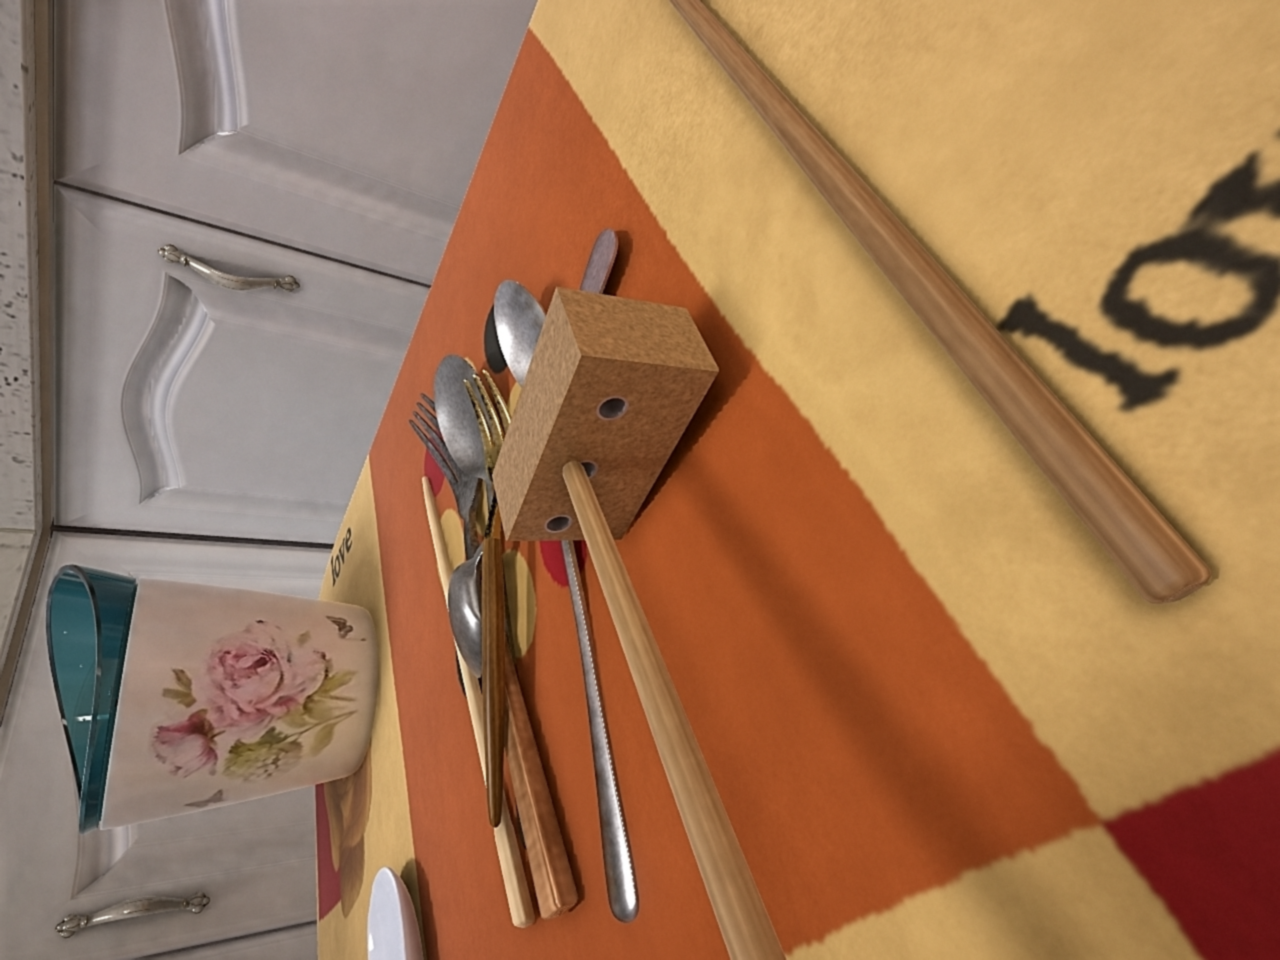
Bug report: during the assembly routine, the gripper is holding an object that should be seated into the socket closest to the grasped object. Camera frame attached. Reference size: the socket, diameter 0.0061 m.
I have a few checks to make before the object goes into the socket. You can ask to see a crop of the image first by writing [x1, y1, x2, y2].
[500, 420, 650, 570]
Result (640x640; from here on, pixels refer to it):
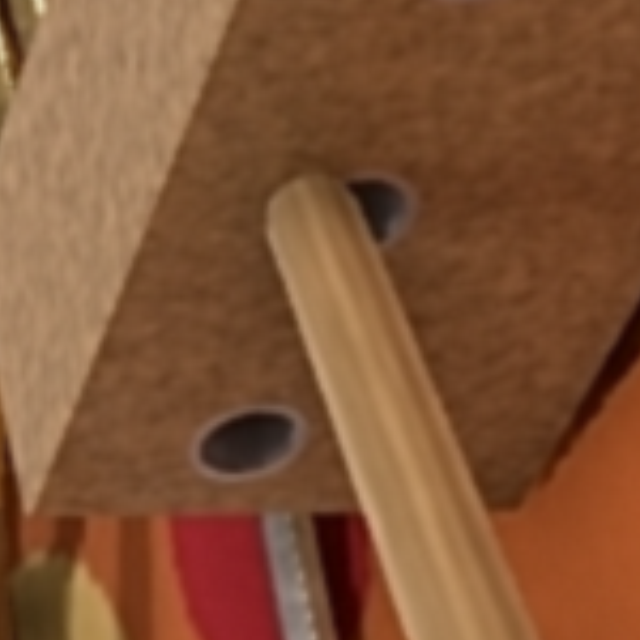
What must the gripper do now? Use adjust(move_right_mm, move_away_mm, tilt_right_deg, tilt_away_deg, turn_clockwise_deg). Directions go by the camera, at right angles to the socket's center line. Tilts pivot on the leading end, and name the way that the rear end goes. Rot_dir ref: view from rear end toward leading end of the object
adjust(2.3, 3.0, -2, 11, 0)
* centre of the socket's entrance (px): [355, 216]
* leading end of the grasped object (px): [307, 204]
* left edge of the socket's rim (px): [302, 233]
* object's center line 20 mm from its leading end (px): [397, 441]
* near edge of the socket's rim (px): [345, 183]
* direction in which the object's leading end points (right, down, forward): [-0.30, -0.61, 0.74]
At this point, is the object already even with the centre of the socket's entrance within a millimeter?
yes
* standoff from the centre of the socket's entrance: 0.6 mm
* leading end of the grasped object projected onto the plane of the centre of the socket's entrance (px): [305, 196]
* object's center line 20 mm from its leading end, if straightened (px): [396, 494]
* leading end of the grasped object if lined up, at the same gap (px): [357, 224]
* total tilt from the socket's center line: 12°
